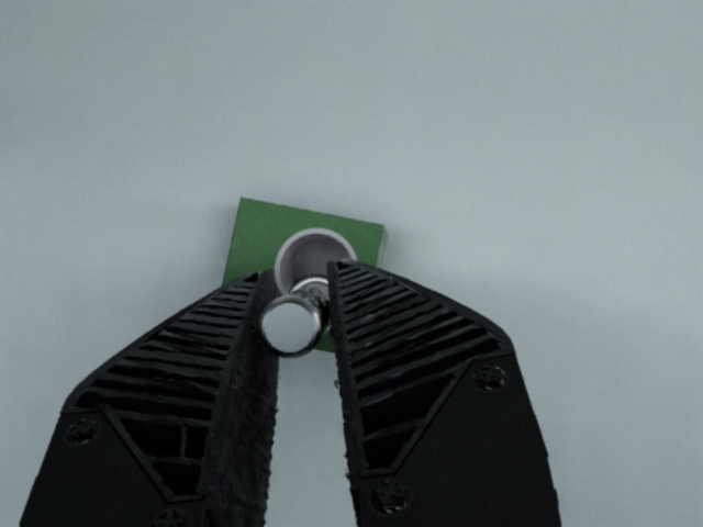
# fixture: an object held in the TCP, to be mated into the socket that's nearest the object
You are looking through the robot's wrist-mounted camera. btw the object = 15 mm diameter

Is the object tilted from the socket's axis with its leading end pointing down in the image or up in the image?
up
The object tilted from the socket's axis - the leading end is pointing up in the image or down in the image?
up
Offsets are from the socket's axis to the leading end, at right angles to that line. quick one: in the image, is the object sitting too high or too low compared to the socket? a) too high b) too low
b
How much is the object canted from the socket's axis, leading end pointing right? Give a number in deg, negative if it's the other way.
-3.3
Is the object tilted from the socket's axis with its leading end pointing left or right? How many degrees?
left, 3.3°
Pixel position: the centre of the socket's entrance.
(316, 270)
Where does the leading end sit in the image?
(316, 304)
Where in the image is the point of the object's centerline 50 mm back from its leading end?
(294, 323)
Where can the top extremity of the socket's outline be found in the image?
(316, 233)
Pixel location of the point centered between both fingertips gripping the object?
(303, 281)
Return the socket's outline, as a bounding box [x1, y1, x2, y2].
[279, 233, 353, 307]
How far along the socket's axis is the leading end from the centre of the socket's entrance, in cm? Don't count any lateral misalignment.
Hard to tell when looking along the axis: roughly 0.00 to 1.90 cm. A look from the side would settle it.
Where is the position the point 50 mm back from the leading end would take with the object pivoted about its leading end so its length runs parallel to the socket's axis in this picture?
(278, 303)
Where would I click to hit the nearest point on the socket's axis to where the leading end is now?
(314, 269)
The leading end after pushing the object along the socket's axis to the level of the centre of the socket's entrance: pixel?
(318, 304)
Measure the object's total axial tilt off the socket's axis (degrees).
5.3°
